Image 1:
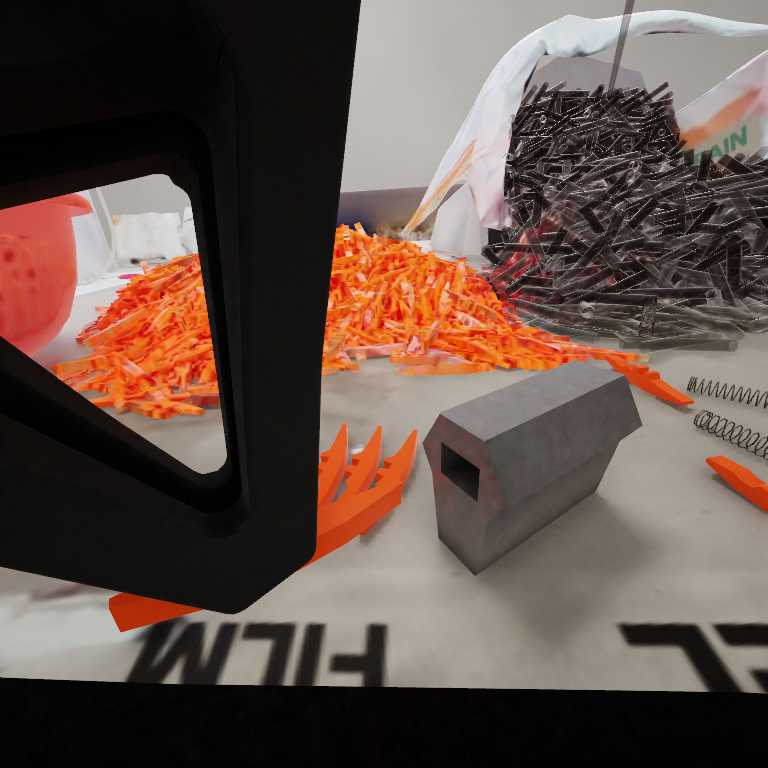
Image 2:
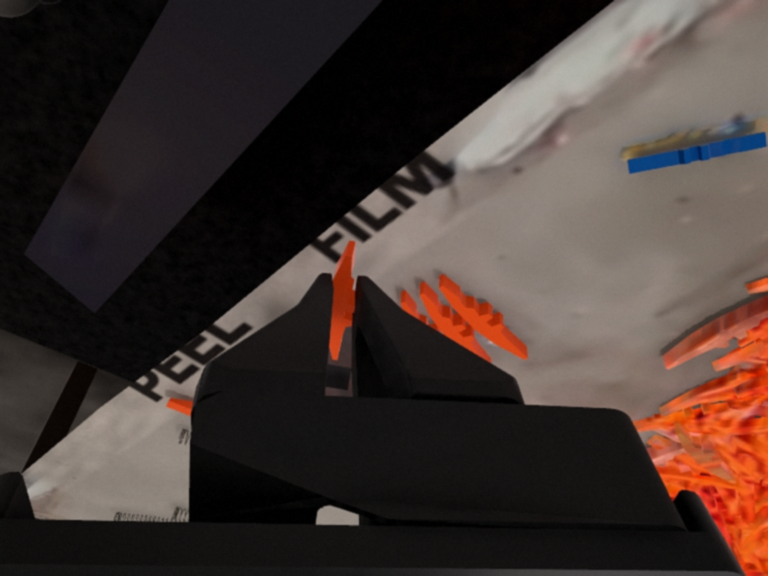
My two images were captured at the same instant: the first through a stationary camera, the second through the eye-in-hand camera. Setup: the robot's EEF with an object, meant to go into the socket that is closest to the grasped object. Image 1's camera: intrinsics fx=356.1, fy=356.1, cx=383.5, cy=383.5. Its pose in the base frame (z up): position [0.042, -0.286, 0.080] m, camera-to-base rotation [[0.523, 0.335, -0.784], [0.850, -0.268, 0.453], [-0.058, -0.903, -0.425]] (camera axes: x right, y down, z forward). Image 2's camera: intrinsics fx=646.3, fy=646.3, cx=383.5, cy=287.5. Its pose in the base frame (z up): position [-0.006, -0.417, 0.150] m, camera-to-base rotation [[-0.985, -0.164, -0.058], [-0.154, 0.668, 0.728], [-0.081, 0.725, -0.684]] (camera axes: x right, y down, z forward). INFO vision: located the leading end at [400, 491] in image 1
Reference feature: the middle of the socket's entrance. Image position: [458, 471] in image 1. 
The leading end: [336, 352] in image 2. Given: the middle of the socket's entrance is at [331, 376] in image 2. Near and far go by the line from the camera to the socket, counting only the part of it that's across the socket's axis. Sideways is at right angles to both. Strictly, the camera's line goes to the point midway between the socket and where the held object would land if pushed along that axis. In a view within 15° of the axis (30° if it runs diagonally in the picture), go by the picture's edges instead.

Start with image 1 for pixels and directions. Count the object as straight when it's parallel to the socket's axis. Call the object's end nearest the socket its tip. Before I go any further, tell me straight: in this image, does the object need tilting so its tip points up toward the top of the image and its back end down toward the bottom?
Yes
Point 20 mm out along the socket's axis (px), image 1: [383, 508]
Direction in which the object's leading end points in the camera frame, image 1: [0.85, -0.21, 0.48]
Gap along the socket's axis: 15.7 mm
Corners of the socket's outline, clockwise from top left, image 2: [314, 362], [351, 367], [347, 390], [310, 384]
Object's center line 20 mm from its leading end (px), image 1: [306, 530]
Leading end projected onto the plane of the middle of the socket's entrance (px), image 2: [331, 381]

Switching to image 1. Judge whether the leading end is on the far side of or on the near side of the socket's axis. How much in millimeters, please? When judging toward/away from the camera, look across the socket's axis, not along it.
1.3 mm to the near side

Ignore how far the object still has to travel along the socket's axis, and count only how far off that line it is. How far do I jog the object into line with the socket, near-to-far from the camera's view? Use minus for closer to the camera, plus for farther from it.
+1.3 mm

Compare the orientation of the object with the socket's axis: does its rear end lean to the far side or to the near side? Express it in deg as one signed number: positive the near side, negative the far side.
3

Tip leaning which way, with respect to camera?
Away from the camera.
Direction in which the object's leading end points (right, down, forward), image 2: [-0.15, 0.62, 0.77]

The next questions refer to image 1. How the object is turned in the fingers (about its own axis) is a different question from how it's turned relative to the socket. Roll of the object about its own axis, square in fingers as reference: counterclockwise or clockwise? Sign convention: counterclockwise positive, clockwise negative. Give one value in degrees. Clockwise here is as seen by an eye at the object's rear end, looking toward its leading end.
-10
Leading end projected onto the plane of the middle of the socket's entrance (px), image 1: [458, 463]
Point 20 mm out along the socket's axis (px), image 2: [337, 338]

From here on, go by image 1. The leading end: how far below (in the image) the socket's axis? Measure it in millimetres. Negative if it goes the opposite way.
-1.6

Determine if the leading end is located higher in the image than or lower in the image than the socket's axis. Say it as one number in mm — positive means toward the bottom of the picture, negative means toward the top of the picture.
-1.6
